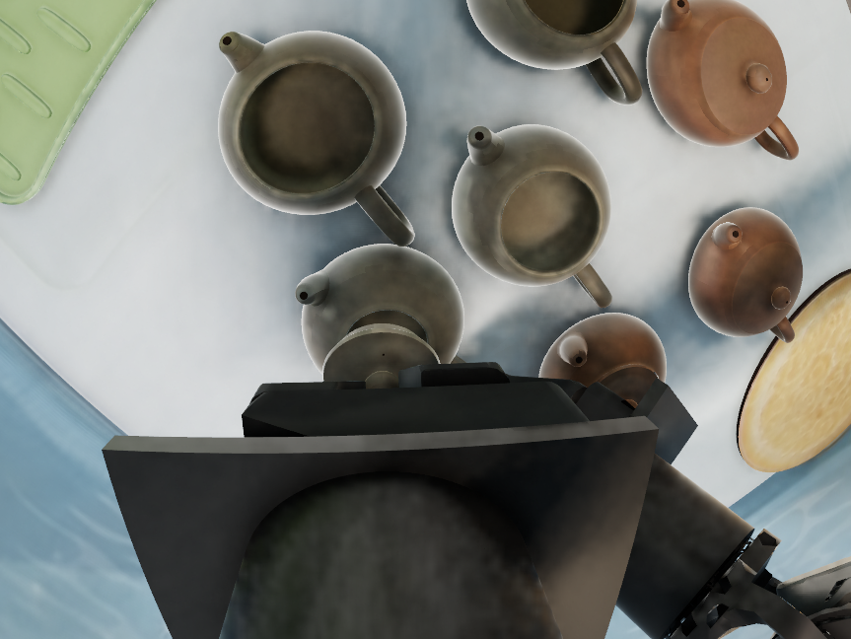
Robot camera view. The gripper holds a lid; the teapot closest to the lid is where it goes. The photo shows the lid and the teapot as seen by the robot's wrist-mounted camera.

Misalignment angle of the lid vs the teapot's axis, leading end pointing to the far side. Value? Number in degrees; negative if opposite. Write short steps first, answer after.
Leading end at [381, 359]
10 mm back along its center line: [381, 377]
If it were straight, that would be at [382, 373]
The difference has a component of 3.8 px to the far side
At about 2.23 px/mm, that's 3.8 / 2.23 = 1.7 mm
Its back end leans asin(1.7 / 10) = 10° that way, so its leading end points to the near side
Answer: -10

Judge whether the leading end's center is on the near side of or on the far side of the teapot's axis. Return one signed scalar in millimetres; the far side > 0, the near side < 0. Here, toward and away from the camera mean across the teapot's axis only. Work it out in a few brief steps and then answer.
Leading end at [381, 359], teapot at [386, 349]
Gap along the axis ≈ 33.6 mm
Pushed straight in, it lands at [377, 319]
Its miss has a component of 30.7 px to the near side
Scale that way ≈ 1.92 px/mm
Offset = 30.7 / 1.92 = 16.0 mm
Answer: -16.0

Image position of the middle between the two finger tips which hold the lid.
[382, 393]

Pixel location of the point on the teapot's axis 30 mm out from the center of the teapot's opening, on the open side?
[390, 386]

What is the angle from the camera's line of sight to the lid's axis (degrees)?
42 degrees
